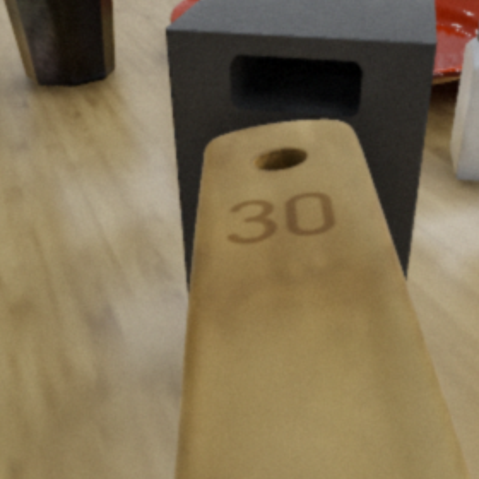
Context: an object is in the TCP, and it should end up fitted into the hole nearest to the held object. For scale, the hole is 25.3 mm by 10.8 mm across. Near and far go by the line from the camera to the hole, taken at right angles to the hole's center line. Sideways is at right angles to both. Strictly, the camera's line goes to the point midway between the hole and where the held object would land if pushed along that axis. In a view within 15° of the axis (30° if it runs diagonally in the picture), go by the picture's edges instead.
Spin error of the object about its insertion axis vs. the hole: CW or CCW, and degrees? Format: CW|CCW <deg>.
CCW 8
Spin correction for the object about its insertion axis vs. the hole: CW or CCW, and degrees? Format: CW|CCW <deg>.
CW 8
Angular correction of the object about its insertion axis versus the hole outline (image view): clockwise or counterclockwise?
clockwise
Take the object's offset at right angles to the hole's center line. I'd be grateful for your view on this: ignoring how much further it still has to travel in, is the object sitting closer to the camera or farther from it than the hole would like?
farther
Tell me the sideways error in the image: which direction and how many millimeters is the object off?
Right, 1.9 mm
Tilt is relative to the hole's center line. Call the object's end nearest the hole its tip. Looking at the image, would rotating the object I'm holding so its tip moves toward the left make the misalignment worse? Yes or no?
Yes
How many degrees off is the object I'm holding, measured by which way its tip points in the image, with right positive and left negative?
-11°
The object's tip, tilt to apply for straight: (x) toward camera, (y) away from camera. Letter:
x
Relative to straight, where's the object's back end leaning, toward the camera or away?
It's leaning toward the camera.
